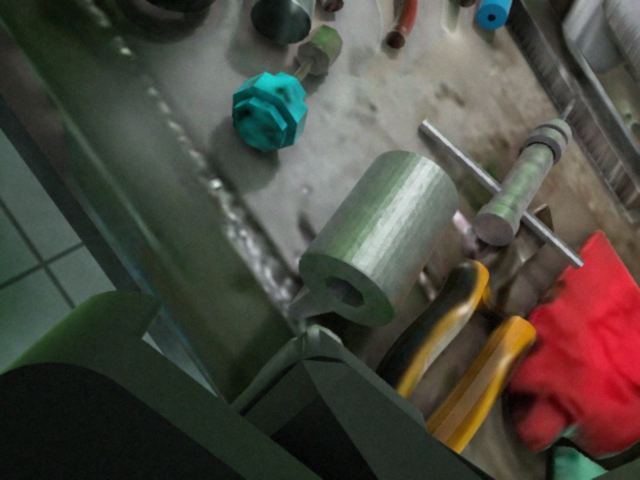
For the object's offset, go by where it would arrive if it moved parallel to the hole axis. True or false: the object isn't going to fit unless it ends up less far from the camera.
False

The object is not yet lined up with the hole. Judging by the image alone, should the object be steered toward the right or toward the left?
Toward the left
